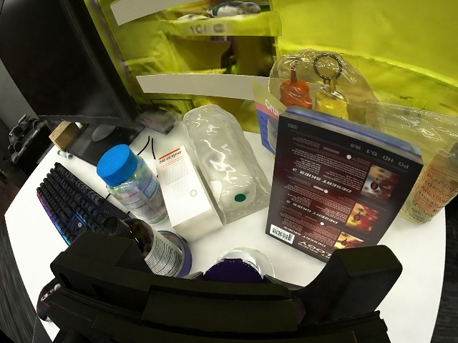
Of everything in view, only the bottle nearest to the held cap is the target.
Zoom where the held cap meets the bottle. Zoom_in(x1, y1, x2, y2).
zoom_in(140, 213, 270, 343)
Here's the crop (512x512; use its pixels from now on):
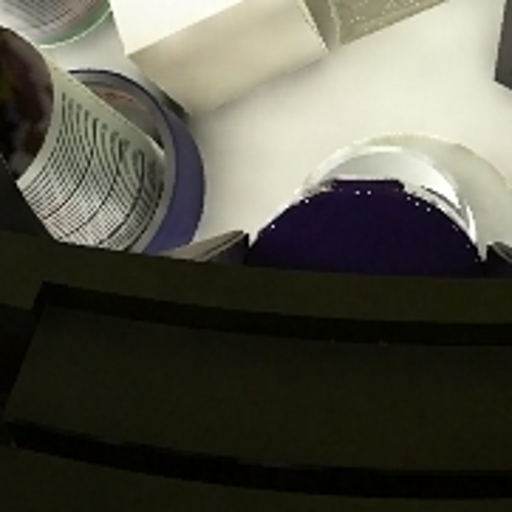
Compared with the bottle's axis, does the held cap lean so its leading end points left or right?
Left
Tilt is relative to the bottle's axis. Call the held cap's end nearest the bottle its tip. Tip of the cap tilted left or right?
Left
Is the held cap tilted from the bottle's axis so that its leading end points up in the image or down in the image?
Up
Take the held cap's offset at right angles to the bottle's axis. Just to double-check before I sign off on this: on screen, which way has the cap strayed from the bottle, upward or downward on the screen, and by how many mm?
Downward, 15.3 mm
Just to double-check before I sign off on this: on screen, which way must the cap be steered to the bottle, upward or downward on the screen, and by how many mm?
Upward, 15.3 mm
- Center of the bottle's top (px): (378, 229)
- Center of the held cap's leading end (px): (364, 288)
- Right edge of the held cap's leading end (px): (484, 276)
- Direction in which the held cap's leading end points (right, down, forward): [0.03, 0.27, 0.96]
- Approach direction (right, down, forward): [0.22, 0.61, 0.76]
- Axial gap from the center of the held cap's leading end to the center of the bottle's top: 13.8 mm
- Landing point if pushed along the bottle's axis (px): (377, 296)
